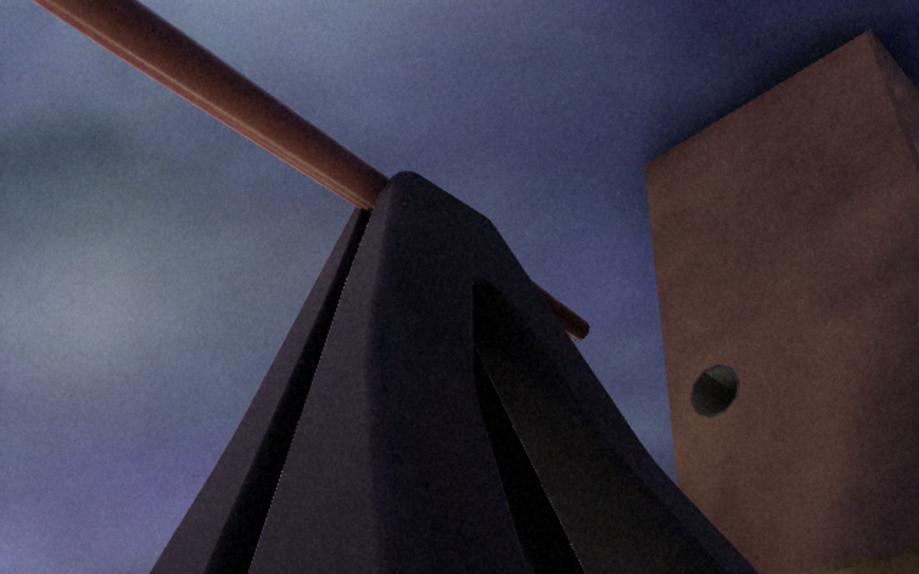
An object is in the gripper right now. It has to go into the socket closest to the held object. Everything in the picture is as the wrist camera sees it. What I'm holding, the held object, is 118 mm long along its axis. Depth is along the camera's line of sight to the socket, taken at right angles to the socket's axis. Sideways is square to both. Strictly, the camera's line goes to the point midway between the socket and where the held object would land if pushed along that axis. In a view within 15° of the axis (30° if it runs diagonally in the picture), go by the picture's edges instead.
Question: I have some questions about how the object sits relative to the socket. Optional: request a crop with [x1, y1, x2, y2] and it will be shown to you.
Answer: [510, 180, 830, 500]
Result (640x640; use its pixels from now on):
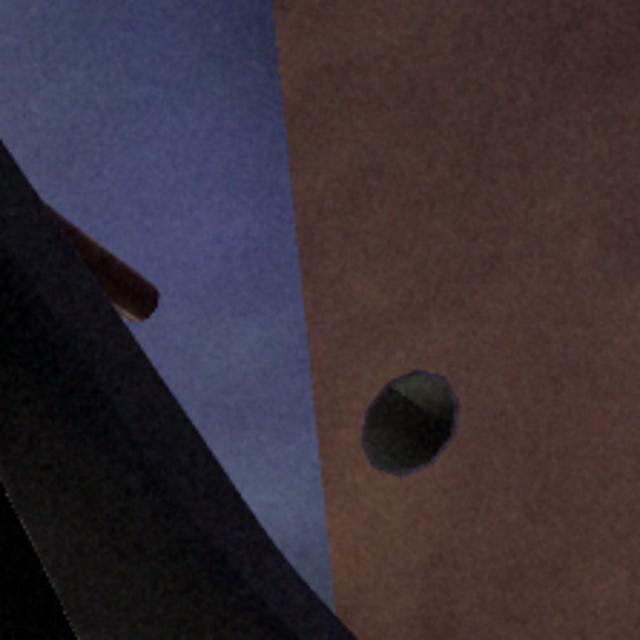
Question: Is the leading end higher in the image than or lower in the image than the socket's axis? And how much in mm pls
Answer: Lower, 3.7 mm
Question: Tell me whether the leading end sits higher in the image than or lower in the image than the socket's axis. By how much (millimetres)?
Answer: Lower, 3.7 mm
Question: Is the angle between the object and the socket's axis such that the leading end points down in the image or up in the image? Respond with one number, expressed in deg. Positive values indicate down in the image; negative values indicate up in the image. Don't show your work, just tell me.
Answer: -0.3
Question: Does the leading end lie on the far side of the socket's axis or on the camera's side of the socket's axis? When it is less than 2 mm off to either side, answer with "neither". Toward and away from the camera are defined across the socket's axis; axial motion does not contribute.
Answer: neither
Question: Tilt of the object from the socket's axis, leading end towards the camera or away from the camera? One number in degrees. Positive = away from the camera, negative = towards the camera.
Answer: +3.2
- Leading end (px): (142, 303)
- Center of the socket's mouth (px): (409, 422)
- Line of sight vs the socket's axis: 41.7 deg
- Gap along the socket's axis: 26.3 mm
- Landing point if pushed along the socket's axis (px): (377, 463)
